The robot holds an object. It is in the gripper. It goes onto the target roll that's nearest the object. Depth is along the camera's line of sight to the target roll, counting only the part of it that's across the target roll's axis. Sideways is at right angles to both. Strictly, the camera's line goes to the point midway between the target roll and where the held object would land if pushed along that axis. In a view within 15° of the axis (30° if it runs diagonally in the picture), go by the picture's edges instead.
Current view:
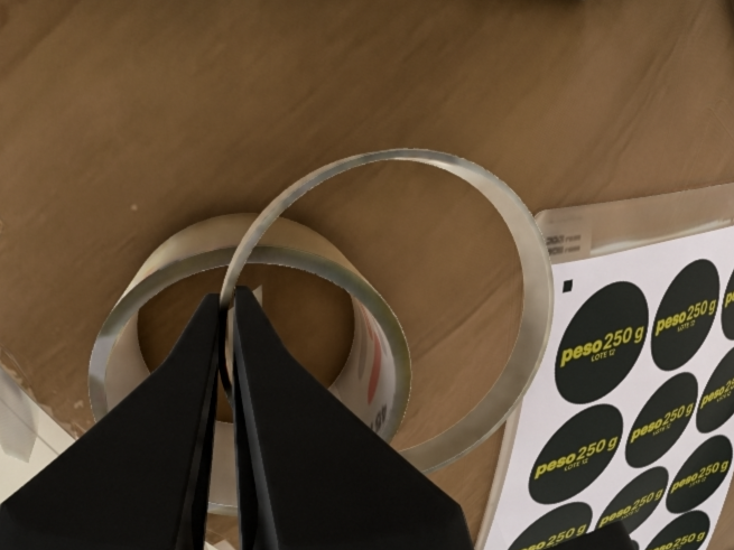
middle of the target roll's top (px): (251, 402)
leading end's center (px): (388, 319)
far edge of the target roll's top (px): (301, 509)
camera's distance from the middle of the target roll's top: 14.1 cm
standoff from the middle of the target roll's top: 6 mm
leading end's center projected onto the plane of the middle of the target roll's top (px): (381, 312)
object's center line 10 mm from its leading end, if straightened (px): (400, 334)

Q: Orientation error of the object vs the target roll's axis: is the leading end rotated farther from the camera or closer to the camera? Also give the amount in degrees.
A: farther, 4°

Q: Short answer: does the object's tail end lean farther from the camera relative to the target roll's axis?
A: no

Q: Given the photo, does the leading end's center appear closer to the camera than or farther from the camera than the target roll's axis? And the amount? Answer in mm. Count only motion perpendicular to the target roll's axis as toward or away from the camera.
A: closer, 12 mm

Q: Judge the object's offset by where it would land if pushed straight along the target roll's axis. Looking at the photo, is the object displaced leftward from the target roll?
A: No

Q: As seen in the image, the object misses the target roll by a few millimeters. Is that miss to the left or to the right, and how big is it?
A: To the right, 40 mm
